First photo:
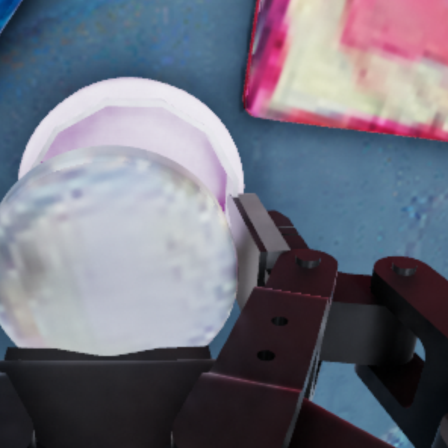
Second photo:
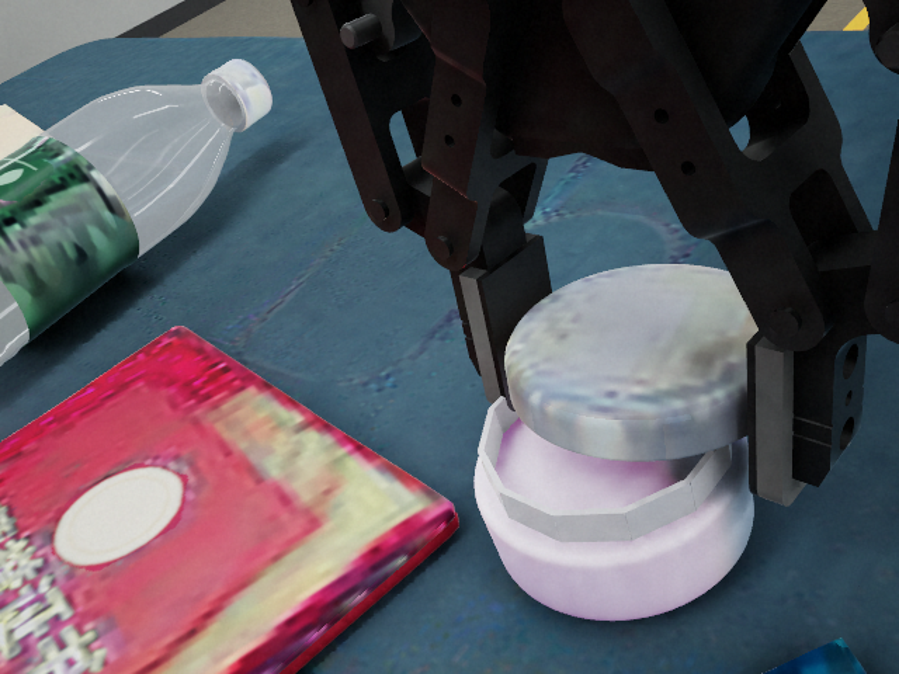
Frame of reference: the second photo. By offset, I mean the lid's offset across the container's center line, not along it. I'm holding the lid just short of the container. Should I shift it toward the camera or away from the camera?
I should shift it toward the camera.
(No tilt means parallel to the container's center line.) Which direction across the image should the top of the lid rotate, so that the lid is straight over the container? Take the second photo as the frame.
Left
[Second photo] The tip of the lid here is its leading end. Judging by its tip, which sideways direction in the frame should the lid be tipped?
Right
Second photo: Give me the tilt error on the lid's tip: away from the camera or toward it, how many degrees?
Toward the camera, 4°
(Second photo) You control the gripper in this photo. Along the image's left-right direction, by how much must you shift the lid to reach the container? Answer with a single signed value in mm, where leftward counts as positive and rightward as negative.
+12.5 mm
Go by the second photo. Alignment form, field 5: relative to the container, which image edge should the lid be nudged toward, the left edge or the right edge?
Left edge
